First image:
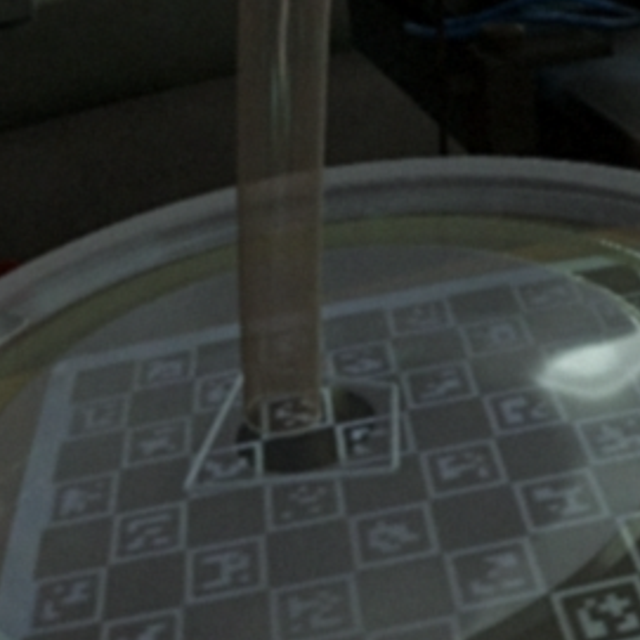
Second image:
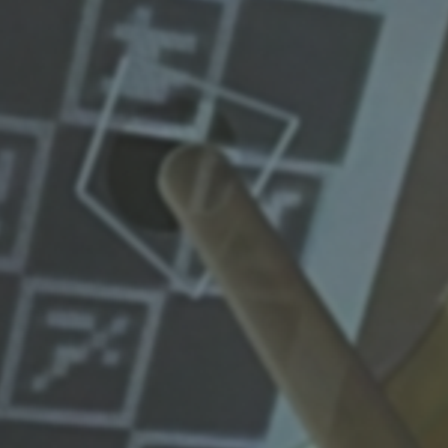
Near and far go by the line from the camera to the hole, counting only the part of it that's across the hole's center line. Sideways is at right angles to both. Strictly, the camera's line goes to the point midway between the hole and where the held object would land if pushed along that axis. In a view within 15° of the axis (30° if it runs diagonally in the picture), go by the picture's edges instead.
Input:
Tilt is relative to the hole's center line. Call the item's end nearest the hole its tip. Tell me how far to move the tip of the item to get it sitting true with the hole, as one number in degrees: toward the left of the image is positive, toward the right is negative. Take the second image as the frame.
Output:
5.2°
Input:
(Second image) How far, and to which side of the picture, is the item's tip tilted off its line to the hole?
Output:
5.2° to the right
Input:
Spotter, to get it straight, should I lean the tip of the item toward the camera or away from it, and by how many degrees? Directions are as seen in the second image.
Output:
Toward the camera, 8.4°
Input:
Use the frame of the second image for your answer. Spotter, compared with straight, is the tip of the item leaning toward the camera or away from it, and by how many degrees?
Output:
Away from the camera, 8.4°
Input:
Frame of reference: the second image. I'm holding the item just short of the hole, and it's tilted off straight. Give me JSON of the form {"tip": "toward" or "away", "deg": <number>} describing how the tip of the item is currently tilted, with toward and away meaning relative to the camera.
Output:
{"tip": "away", "deg": 8.4}
